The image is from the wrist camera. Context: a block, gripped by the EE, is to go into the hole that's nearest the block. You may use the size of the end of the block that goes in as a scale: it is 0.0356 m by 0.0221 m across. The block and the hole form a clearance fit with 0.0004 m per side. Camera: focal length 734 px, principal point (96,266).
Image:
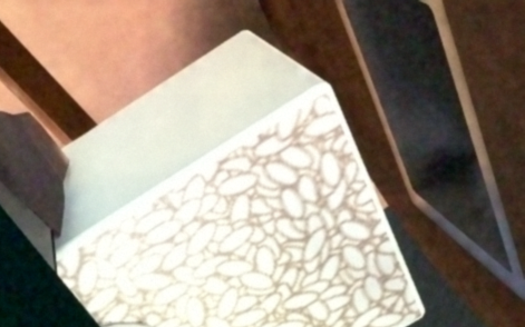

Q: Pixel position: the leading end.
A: (338,171)
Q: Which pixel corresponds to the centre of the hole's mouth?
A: (420,118)
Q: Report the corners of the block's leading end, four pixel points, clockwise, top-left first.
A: (246,24), (331,79), (429,316), (343,230)
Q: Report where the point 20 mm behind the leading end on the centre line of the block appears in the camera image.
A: (197,258)
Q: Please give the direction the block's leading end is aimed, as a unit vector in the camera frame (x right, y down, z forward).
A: [0.84, -0.53, -0.13]
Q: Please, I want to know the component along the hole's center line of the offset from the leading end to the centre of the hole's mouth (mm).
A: 11
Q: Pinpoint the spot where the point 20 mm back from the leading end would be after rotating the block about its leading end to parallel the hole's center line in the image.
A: (194,254)
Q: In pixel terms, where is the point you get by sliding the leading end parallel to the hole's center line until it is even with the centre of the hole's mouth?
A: (421,123)
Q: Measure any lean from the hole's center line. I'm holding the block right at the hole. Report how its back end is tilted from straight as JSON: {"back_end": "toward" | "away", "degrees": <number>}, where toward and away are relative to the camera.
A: {"back_end": "toward", "degrees": 2}
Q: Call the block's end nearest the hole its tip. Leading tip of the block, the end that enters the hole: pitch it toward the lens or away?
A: Toward the lens
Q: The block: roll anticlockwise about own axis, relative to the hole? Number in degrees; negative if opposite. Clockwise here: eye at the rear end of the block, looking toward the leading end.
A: -1
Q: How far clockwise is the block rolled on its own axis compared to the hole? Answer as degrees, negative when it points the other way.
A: +1
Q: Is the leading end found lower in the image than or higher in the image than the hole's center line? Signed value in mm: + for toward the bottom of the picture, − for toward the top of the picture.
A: +1
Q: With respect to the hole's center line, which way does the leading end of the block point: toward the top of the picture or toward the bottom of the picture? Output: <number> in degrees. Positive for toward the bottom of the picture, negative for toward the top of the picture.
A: -2
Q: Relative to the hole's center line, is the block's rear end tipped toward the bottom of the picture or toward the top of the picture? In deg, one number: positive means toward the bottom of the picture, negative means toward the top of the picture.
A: +2
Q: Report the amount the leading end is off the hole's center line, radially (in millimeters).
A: 1
